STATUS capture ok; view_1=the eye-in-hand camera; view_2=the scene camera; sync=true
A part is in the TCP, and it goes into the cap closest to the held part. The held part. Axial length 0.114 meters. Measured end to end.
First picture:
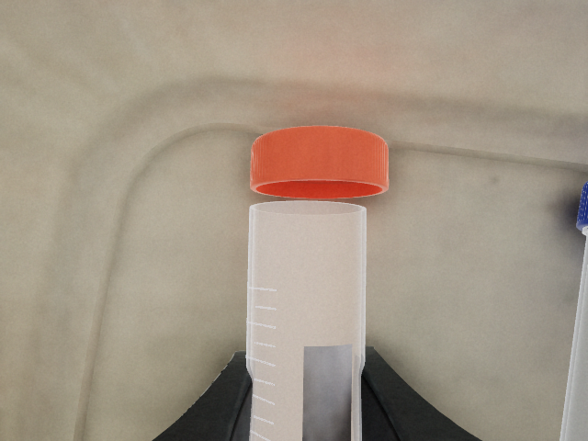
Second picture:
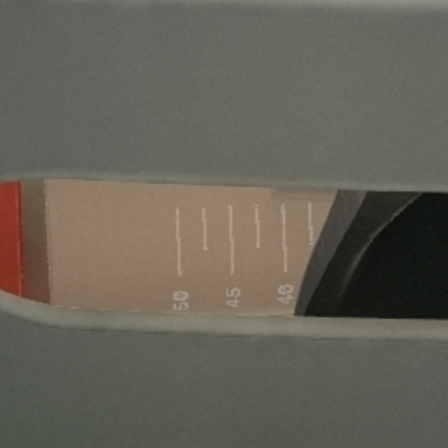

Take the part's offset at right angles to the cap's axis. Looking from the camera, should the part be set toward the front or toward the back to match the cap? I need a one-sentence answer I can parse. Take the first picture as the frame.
It should be set toward the front.
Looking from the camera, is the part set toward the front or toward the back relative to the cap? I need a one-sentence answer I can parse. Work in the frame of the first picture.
It is set toward the back.
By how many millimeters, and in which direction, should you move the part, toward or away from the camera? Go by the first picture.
1 mm toward the camera
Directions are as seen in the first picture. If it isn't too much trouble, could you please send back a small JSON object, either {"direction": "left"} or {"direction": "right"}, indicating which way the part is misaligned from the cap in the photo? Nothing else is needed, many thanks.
{"direction": "left"}
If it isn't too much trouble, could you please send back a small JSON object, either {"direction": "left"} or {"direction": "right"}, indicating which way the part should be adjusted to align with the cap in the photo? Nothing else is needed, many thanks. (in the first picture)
{"direction": "right"}
